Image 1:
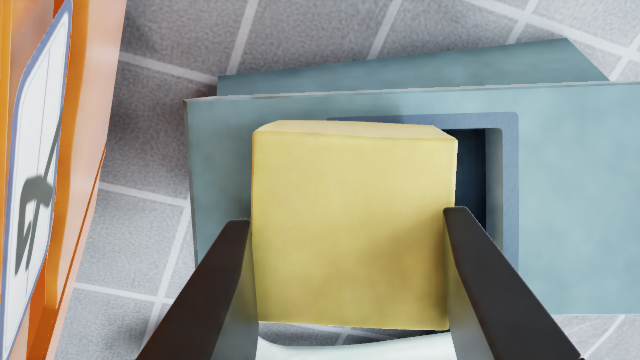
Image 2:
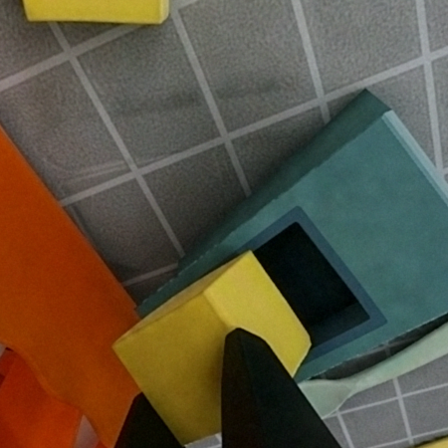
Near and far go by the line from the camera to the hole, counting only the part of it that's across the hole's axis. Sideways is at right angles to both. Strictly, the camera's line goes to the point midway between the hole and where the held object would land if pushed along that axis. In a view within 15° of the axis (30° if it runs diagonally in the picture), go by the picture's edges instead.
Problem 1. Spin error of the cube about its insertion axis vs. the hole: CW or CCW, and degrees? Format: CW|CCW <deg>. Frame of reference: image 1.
CW 4

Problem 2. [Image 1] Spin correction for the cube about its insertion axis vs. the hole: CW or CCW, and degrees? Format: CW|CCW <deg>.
CCW 4

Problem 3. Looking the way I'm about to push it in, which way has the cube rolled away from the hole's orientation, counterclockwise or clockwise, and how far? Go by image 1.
Clockwise, 4°.

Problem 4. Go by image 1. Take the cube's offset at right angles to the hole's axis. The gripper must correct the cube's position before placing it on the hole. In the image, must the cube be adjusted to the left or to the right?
To the right

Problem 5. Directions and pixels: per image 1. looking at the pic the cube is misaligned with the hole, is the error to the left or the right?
to the left

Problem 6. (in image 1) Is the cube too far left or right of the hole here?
left

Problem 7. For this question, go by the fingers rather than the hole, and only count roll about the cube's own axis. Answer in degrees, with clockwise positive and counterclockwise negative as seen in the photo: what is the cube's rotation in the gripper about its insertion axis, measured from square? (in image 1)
+6°

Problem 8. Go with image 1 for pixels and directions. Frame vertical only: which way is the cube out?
Toward the top

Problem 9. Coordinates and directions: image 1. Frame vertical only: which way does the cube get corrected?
Toward the bottom
